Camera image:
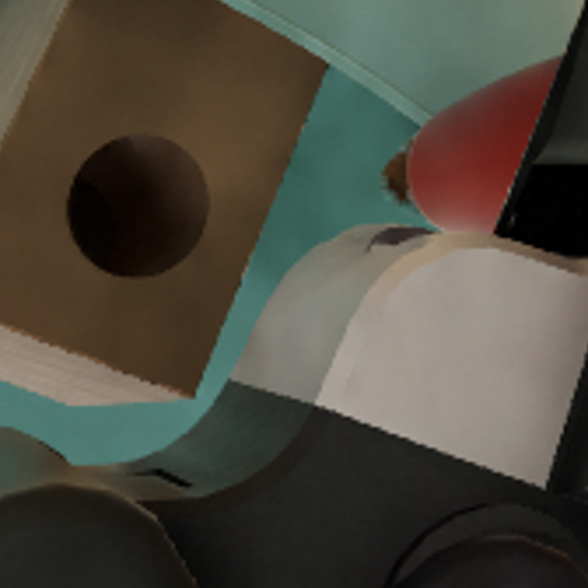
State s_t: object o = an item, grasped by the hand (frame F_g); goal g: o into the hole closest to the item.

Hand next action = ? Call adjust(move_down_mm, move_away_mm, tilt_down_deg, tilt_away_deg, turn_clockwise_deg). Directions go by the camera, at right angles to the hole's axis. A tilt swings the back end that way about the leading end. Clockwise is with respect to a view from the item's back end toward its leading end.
adjust(-4.9, -6.2, -1, 2, 0)
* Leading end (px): (403, 182)
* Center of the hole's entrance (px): (139, 205)
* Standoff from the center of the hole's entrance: 57.0 mm
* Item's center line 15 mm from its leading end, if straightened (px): (471, 163)
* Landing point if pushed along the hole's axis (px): (208, 234)
